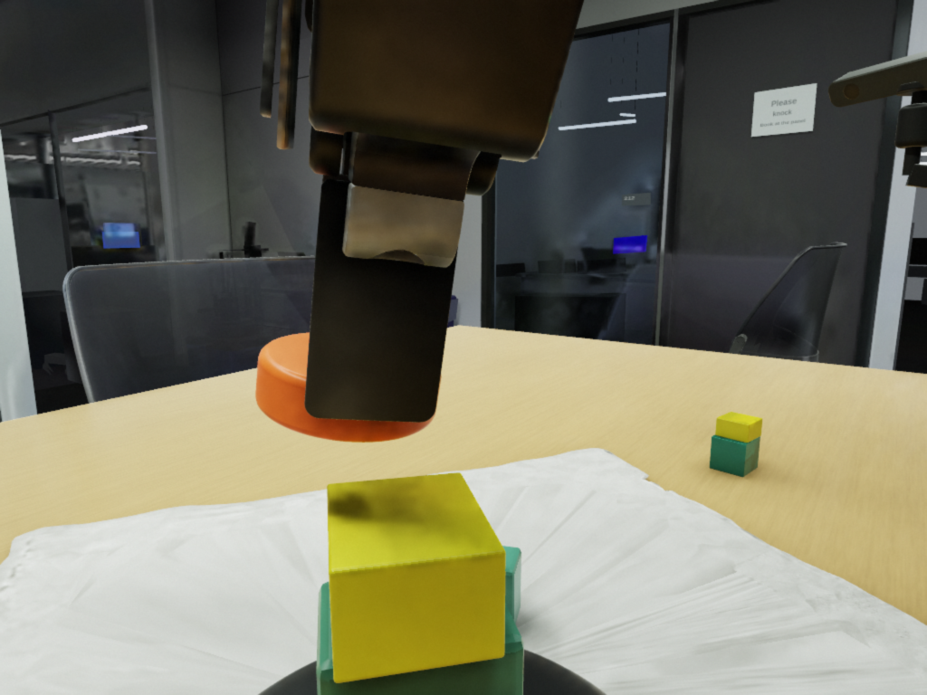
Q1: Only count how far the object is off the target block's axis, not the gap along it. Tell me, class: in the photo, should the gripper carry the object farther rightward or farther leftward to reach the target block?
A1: It should carry it farther rightward.
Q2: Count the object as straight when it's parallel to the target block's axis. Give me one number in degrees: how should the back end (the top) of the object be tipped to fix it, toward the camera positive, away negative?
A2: -6°
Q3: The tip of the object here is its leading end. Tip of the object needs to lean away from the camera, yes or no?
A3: No
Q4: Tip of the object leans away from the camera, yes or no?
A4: Yes
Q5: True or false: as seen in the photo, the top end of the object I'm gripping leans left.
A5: False
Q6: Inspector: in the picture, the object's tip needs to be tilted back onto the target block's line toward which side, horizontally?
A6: Right
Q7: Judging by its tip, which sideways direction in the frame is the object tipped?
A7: Left
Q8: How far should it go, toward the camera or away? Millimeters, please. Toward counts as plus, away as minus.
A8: +14.0 mm
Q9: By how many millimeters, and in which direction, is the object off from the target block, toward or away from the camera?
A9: 14.0 mm away from the camera
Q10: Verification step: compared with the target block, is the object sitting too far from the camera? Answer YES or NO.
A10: YES
